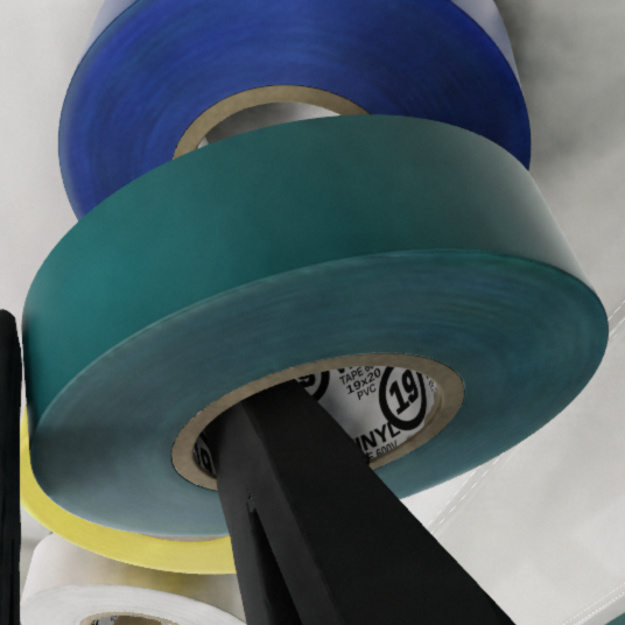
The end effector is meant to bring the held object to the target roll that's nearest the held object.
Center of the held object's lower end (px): (283, 314)
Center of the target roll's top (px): (284, 188)
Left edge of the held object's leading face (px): (28, 359)
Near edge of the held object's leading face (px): (312, 115)
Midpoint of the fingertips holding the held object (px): (110, 354)
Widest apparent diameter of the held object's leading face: 536 px
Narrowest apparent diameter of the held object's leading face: 295 px
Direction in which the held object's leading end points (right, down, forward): [-0.17, -0.83, 0.53]
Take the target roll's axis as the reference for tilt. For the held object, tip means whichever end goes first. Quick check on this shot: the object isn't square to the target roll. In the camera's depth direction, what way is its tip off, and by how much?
Toward the camera, 8°
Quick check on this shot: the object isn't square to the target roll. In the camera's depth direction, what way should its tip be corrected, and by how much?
Away from the camera, 8°
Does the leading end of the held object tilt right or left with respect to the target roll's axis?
Left
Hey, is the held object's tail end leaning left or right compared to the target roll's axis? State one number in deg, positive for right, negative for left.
+16
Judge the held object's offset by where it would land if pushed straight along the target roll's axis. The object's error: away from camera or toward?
Toward the camera.
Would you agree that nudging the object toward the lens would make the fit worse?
Yes
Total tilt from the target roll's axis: 18 degrees
